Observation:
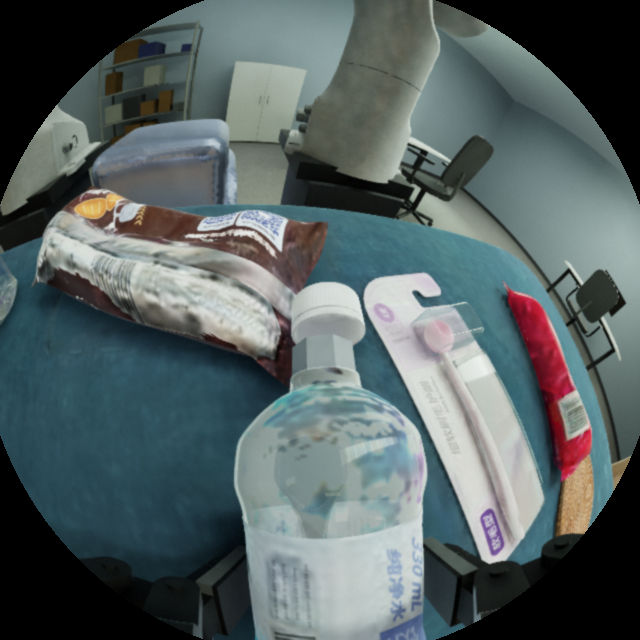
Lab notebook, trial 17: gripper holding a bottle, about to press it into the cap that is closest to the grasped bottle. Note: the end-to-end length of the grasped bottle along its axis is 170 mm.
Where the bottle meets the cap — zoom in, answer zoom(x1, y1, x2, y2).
zoom(100, 260, 460, 620)
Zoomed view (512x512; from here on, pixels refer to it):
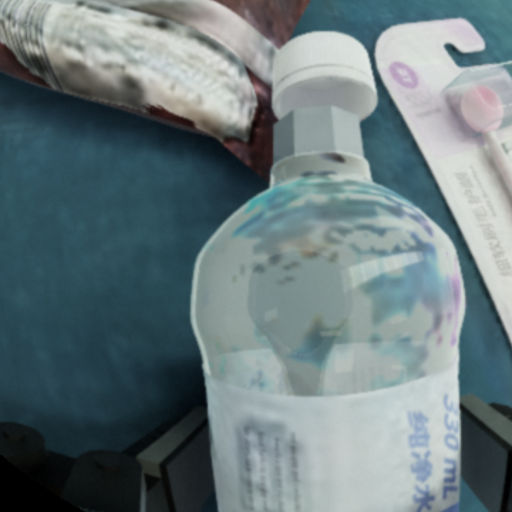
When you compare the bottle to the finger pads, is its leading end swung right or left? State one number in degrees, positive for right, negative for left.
0
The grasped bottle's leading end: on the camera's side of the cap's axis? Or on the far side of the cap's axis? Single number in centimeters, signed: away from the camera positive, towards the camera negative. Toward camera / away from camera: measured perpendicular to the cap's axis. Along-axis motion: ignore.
0.15
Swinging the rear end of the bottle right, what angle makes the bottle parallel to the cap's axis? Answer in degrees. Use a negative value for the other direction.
1
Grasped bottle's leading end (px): [317, 128]
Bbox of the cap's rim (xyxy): [277, 78, 373, 130]
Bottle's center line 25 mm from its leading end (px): [322, 215]
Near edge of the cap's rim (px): [323, 78]
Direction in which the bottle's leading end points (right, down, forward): [-0.05, -0.81, 0.59]
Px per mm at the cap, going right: 3.5
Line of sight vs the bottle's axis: 62°
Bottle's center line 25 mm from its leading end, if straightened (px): [324, 215]
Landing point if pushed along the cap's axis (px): [316, 110]
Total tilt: 1°
